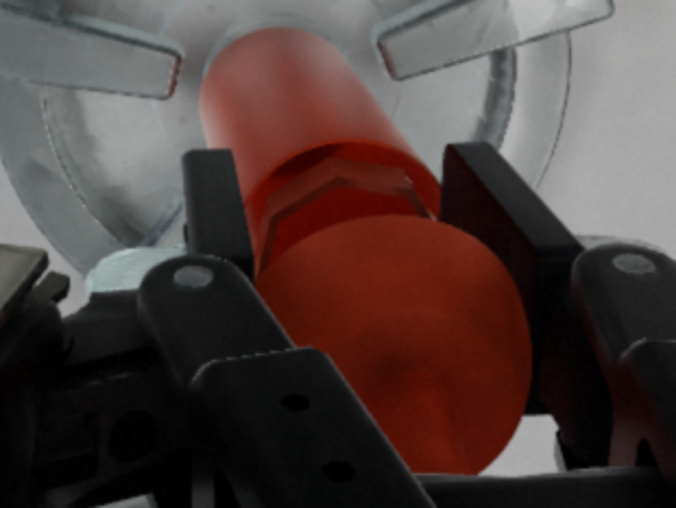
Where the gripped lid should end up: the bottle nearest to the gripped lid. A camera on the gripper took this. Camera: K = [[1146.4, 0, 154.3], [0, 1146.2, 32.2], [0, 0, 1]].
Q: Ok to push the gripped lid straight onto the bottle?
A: Not yet. Tilt the gripped lid's back end 7° closer to the camera, pivoting on its leading end. Move the gripped lid 6.3 mm farther from the camera. Then slide it straight on.
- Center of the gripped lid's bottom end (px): [377, 338]
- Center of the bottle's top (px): [353, 267]
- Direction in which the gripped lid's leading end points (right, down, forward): [-0.03, -0.38, 0.92]
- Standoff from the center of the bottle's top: 30.1 mm
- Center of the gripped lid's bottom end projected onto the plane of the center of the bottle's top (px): [341, 230]
